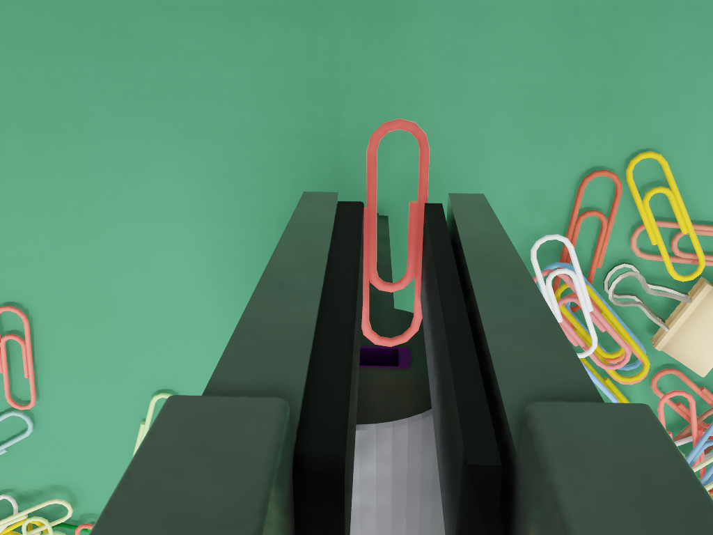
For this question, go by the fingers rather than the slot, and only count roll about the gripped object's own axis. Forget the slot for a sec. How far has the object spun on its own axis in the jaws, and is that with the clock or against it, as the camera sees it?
14 degrees against the clock

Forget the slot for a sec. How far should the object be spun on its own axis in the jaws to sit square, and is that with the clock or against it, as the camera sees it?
14 degrees with the clock

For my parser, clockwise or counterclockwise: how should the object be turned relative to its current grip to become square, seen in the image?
clockwise

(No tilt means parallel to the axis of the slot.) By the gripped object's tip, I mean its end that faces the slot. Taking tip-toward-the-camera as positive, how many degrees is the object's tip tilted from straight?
6 degrees

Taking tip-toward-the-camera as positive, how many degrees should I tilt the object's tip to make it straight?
-6 degrees

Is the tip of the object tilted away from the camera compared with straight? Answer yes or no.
no

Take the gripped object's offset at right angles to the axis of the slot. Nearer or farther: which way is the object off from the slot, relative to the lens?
Nearer

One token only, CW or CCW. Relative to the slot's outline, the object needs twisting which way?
CW

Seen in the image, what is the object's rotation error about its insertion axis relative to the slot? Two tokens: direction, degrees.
anticlockwise 15

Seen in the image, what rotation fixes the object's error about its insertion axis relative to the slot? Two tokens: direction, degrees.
clockwise 15

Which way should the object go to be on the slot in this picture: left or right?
left

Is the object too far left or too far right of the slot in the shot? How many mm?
Right, 4 mm
